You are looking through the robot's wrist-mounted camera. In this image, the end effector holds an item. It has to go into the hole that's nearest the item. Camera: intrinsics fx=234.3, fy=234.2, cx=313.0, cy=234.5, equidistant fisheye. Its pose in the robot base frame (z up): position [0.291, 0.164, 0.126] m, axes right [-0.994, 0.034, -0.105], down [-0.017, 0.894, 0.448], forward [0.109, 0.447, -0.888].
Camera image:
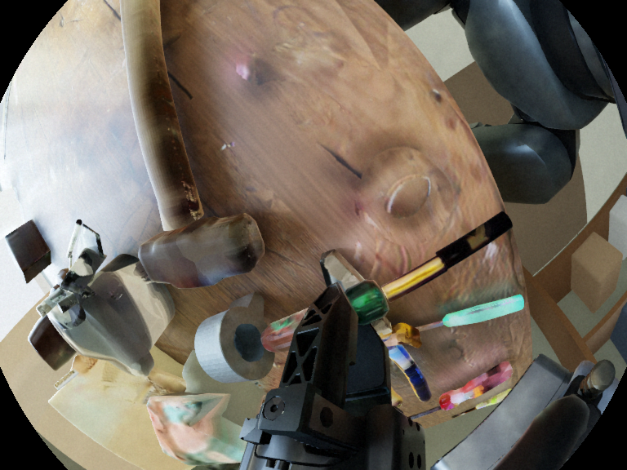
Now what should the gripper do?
Tilt the item's back end 3.0° down in the image and 2.2° towards the camera, pivoting on its leading end. Shift the item 2.5 mm up in the image and 13.0 mm towards the camera. Then push it straight in.

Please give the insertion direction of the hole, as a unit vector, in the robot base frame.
[0.86, 0.51, 0.00]

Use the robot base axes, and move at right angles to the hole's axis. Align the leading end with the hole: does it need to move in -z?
No

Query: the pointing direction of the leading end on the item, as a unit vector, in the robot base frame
[0.85, 0.52, 0.06]

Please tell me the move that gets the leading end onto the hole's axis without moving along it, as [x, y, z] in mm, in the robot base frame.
[5.4, -9.1, 7.9]

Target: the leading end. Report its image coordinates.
(267, 341)

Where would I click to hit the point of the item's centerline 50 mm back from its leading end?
(331, 316)

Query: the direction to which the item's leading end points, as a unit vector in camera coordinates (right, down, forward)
[-0.83, 0.48, 0.27]

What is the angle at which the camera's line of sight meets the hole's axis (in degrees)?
46.6°

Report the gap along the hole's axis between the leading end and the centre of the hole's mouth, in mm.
4.2 mm

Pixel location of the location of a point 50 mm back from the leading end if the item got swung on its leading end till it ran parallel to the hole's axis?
(331, 321)

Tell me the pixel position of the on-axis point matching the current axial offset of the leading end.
(254, 341)

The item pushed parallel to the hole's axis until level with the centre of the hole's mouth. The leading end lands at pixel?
(263, 342)
